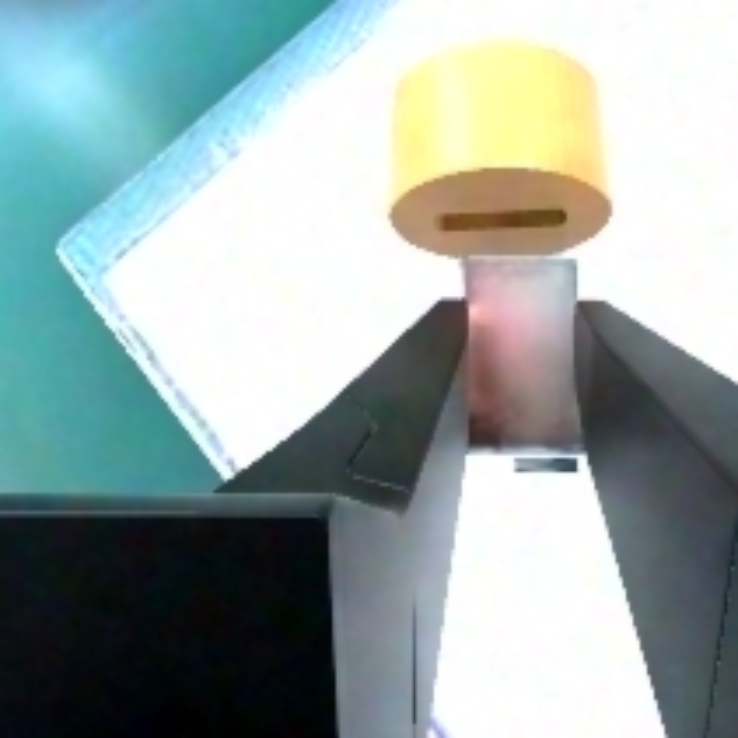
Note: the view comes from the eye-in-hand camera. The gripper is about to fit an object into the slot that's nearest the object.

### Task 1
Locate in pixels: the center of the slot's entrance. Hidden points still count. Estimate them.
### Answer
(500, 220)
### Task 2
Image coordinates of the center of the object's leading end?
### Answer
(516, 258)
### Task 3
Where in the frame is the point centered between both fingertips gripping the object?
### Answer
(509, 333)
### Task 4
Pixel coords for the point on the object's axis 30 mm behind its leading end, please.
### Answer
(522, 467)
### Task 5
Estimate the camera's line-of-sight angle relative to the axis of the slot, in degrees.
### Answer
65°
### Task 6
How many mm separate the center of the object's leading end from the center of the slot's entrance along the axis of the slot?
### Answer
6.7 mm
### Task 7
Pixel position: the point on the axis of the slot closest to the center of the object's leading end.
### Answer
(501, 259)
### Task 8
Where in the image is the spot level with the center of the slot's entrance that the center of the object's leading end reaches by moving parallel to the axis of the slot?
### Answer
(515, 219)
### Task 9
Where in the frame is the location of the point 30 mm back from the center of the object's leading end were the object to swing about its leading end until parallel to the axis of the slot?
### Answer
(526, 465)
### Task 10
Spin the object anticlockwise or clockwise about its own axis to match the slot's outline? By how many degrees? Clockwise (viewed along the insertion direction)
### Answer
anticlockwise, 5°
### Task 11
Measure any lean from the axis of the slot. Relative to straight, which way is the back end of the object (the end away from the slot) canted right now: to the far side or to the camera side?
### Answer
Far side
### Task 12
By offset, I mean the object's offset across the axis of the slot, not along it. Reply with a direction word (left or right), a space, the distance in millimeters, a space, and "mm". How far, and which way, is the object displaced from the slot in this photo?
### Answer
right 2.4 mm
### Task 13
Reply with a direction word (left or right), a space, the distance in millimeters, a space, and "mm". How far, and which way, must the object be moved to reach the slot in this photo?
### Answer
left 2.4 mm
